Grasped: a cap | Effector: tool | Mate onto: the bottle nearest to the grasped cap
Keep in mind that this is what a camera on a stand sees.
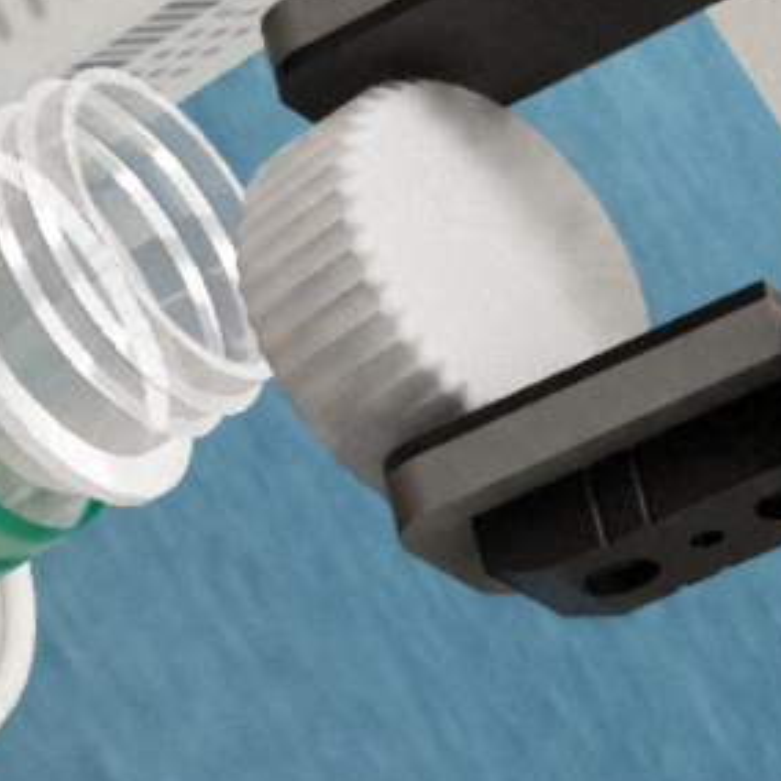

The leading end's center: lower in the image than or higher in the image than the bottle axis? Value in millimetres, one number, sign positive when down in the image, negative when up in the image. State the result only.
17.8

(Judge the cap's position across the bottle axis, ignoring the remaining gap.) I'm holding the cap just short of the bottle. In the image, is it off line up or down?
down

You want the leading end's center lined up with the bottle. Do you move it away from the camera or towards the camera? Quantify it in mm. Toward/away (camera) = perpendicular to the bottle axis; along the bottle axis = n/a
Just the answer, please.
towards, 3.6 mm

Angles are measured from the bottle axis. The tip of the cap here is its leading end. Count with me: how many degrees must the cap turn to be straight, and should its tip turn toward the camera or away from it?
11 degrees, toward the camera.

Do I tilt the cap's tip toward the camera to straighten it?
Yes.

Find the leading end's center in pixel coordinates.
(393, 337)

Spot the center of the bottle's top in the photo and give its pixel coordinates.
(179, 222)

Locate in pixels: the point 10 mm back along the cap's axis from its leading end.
(475, 281)

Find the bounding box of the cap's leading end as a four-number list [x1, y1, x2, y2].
[230, 146, 550, 532]

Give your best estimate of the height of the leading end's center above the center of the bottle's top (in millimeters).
9.4 mm

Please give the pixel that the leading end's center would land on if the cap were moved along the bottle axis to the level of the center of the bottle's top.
(306, 391)

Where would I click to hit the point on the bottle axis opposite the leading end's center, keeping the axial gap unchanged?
(265, 167)
